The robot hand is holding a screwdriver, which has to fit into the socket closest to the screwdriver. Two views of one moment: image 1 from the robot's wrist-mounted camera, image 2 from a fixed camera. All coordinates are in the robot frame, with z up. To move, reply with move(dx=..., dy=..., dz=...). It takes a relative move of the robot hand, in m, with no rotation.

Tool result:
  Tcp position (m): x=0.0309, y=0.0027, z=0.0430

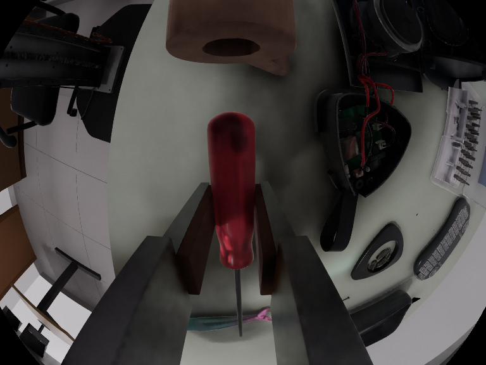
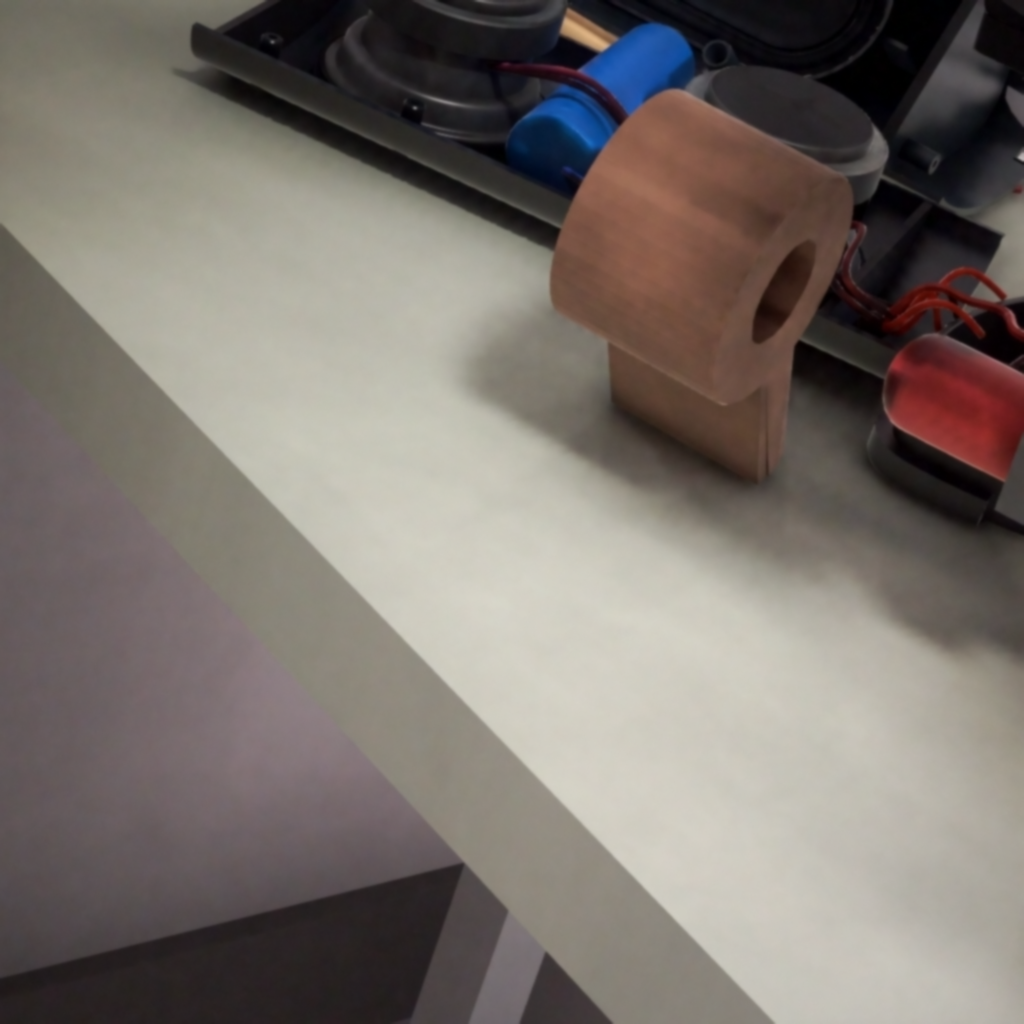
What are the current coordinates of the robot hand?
x=0.0309, y=0.0027, z=0.0430
